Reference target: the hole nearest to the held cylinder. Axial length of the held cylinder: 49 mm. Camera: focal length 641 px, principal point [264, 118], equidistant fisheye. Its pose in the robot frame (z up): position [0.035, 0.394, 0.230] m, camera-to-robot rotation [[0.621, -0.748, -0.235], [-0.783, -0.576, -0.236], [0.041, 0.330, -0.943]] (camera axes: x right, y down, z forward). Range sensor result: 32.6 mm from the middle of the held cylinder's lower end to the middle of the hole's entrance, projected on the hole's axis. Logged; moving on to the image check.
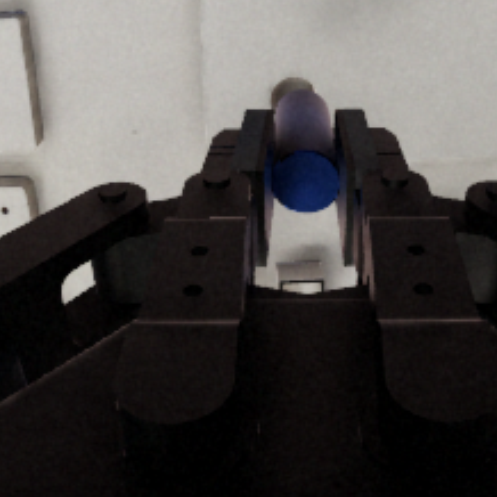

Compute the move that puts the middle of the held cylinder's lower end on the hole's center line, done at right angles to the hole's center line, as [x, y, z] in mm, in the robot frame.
[-4.7, -4.2, 0.0]
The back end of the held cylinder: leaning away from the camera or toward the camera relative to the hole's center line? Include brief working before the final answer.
If it were straight, the held cylinder would be seen about 20° from end-on
It's seen about 18° from end-on
Its back end leans 20 - 18 = 2° toward the camera, so its leading end points away from the camera
Answer: Toward
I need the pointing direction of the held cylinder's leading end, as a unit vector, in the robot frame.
[0.03, -0.07, -1.00]
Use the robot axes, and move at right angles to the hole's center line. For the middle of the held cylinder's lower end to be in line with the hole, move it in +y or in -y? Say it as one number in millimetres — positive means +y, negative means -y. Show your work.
Move right ≈ -1.4 mm, along [0.82, -0.58, 0.00]
Move away from the camera ≈ 6.1 mm, along [-0.58, -0.82, 0.00]
y: -1.4 × -0.58 + 6.1 × -0.82 = -4.2 mm
Answer: -4.2
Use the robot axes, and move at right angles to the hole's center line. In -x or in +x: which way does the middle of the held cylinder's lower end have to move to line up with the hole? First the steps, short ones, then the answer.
Move right ≈ -1.4 mm, along [0.82, -0.58, 0.00]
Move away from the camera ≈ 6.1 mm, along [-0.58, -0.82, 0.00]
x: -1.4 × 0.82 + 6.1 × -0.58 = -4.7 mm
Answer: -x
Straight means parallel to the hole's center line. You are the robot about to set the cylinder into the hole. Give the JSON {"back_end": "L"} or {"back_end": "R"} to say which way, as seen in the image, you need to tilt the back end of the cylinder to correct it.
{"back_end": "R"}
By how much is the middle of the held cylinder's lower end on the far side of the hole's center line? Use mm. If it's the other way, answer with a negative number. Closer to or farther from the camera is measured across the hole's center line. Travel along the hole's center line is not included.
-6.1
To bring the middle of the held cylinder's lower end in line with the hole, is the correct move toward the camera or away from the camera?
Away
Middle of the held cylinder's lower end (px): [302, 114]
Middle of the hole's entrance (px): [294, 101]
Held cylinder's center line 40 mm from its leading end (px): [305, 166]
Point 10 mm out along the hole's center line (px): [296, 110]
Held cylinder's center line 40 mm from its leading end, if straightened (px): [319, 169]
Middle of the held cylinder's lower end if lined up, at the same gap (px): [303, 134]
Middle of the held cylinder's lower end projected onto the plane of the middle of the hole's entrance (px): [293, 83]
